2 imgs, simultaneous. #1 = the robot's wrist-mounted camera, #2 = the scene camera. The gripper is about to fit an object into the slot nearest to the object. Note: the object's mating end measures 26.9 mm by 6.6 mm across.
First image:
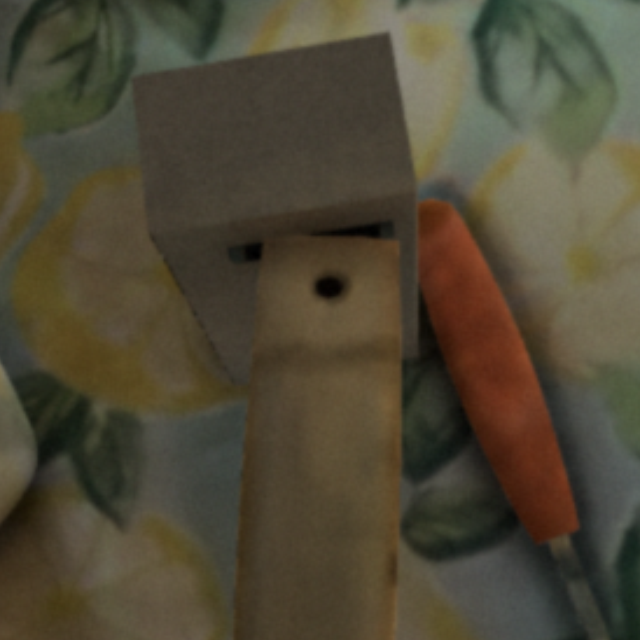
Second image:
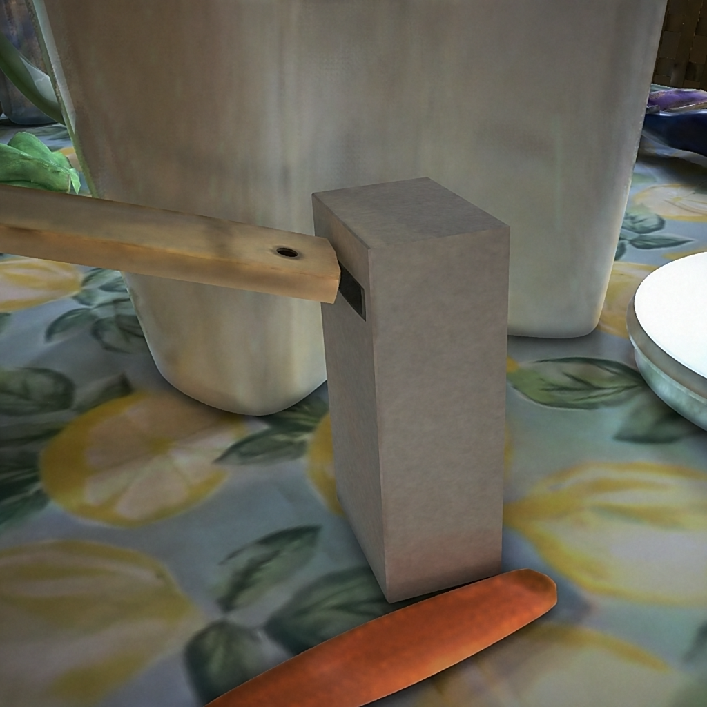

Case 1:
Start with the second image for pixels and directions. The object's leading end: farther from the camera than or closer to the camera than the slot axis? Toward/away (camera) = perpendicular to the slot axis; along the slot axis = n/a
closer
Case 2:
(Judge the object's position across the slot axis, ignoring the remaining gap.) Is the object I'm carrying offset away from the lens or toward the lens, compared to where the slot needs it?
It's offset toward the lens.
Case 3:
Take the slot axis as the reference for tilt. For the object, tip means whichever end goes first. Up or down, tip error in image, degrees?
Down 18.2°
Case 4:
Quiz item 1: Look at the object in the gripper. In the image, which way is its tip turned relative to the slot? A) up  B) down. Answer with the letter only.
B
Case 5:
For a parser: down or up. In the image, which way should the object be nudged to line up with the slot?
down
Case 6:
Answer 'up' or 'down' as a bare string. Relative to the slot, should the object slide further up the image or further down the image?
down
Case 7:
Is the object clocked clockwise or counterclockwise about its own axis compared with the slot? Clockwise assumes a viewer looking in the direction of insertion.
clockwise
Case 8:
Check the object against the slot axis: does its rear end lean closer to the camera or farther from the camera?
farther
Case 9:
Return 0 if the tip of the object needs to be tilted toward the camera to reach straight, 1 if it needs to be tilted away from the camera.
1
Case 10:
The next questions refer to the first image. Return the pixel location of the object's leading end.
[329, 243]
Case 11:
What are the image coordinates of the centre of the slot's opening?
[311, 243]
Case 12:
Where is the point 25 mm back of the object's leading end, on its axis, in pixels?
[325, 350]
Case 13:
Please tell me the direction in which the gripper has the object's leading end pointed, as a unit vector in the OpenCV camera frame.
[0.03, -0.86, 0.51]
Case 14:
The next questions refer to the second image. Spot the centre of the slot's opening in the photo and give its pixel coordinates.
[345, 283]
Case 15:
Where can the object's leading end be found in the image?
[336, 271]
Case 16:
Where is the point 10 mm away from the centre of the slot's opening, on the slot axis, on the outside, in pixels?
[306, 290]
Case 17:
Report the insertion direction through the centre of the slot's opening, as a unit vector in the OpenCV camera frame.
[0.95, -0.18, 0.24]
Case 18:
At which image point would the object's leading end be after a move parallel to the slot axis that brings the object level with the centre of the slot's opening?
[348, 269]
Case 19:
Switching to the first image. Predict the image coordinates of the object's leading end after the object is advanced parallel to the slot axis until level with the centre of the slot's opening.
[327, 230]
